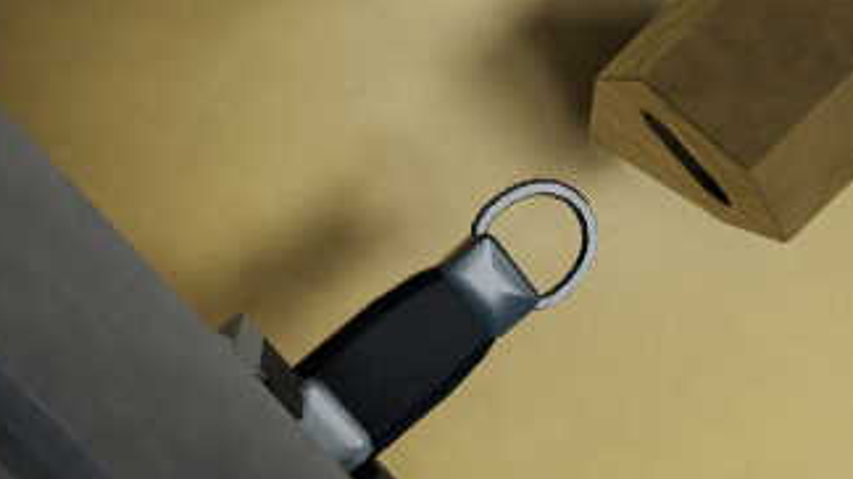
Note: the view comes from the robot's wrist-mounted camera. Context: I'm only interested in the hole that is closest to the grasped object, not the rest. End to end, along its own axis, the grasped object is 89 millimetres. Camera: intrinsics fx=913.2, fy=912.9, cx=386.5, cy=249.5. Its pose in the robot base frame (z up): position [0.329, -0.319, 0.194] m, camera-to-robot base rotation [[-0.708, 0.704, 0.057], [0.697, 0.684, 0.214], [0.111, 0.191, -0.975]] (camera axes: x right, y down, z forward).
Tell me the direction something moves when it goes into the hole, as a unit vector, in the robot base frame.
[-1.00, 0.00, 0.00]
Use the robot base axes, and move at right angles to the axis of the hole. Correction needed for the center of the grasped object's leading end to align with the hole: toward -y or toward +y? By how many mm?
7 mm +y
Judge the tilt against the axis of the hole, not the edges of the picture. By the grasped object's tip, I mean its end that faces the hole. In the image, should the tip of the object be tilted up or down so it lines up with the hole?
up
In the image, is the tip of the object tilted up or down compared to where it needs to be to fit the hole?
down
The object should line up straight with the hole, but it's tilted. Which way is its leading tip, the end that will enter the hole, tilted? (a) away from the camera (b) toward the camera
a
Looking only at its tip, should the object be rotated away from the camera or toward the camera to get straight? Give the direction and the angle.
Toward the camera, 6.5°
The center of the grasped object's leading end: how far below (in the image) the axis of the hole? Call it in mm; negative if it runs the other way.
-6
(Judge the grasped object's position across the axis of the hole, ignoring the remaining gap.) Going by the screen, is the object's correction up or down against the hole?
The correction is down on the screen.
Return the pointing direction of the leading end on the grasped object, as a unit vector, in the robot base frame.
[-0.99, 0.11, -0.08]
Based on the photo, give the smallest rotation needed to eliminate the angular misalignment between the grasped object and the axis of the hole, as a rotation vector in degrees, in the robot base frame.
[0, 5, 6]
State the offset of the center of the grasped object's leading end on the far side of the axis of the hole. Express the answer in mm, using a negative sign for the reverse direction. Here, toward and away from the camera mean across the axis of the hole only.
-3
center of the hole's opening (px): (685, 158)
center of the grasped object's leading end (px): (587, 200)
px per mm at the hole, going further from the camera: 1.5
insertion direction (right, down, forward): [0.71, -0.70, -0.06]
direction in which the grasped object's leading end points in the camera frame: [0.77, -0.64, 0.05]
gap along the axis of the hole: 16 mm
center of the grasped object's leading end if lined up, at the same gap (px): (613, 229)
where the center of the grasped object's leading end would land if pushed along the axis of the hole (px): (660, 128)
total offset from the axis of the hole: 7 mm
